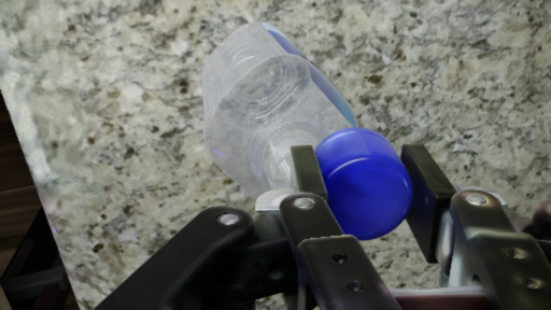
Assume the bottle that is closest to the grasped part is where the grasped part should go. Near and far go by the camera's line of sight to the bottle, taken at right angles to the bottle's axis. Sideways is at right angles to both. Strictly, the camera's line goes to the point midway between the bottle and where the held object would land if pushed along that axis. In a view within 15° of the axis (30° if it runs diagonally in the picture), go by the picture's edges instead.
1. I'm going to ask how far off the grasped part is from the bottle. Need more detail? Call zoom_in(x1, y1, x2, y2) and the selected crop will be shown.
zoom_in(250, 20, 500, 270)
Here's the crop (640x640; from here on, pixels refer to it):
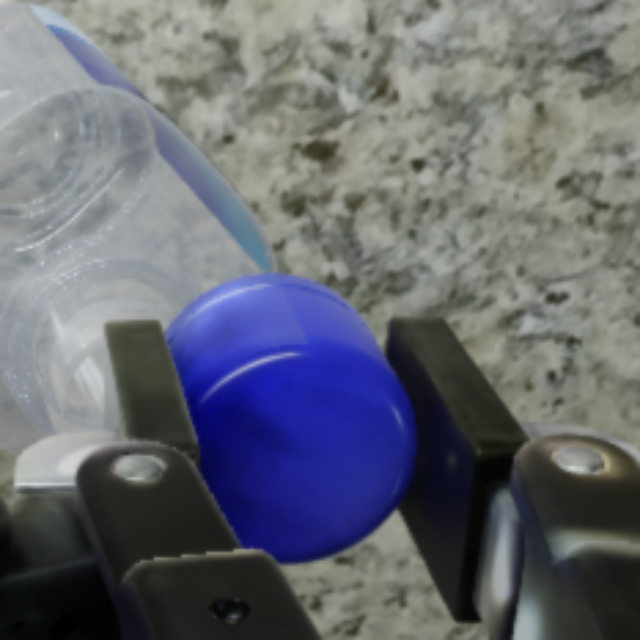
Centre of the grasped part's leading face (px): (262, 382)
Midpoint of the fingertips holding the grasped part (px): (267, 391)
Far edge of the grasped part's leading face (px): (312, 471)
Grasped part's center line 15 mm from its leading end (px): (283, 433)
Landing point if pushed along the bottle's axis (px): (235, 343)
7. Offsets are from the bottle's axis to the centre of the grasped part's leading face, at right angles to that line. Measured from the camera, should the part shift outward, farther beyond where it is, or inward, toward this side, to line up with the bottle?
Outward
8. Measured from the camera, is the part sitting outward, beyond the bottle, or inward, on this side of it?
Inward
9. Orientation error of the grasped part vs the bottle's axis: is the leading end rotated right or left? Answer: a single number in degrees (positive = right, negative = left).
6
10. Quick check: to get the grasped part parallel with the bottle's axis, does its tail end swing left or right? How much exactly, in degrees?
6° right
